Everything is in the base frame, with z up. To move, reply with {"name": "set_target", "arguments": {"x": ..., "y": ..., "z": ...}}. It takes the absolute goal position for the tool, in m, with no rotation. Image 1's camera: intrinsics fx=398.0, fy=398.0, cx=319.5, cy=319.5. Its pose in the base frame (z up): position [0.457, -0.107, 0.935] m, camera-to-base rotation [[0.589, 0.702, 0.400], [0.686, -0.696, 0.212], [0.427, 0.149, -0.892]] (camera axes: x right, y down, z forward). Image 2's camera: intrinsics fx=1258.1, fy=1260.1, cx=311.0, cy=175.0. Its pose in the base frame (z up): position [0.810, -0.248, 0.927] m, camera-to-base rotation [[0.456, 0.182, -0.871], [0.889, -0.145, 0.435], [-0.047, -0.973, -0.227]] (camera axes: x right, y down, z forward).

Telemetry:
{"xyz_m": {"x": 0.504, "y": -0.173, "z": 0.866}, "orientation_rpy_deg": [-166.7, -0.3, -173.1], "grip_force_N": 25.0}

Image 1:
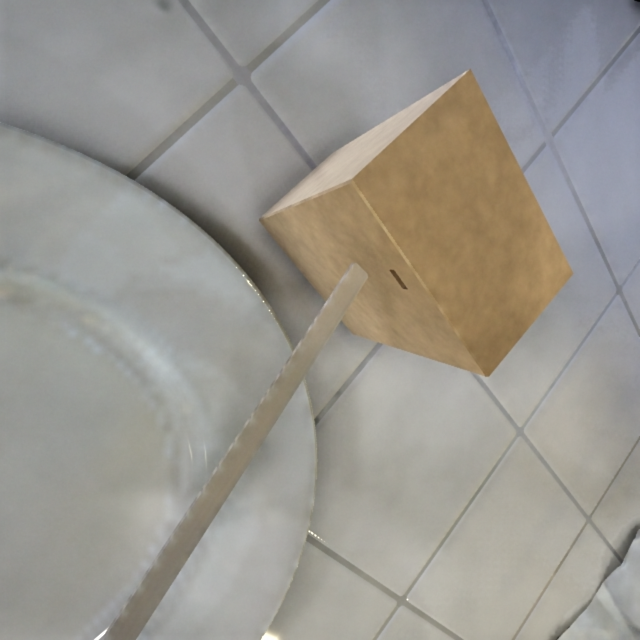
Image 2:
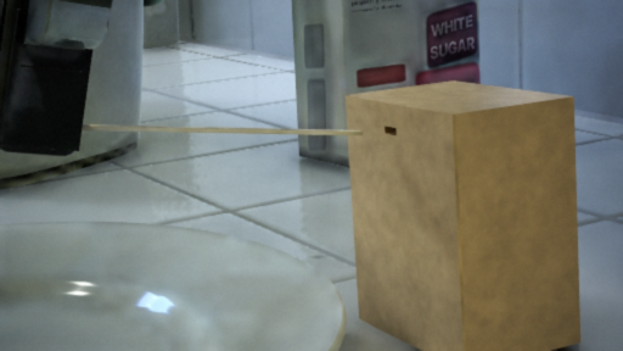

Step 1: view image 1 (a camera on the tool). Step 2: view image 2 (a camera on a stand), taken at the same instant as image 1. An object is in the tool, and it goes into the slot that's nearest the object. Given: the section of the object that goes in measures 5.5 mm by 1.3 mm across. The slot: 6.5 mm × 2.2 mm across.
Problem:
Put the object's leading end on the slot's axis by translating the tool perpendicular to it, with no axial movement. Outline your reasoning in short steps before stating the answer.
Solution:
Now at {"x": 0.504, "y": -0.173, "z": 0.866}
Move by {"x": 0.009, "y": 0.000, "z": 0.001}
x: 0.504 + 0.009 = 0.513
y: -0.173 + 0.000 = -0.173
z: 0.866 + 0.001 = 0.867
So: {"name": "set_target", "arguments": {"x": 0.513, "y": -0.173, "z": 0.867}}
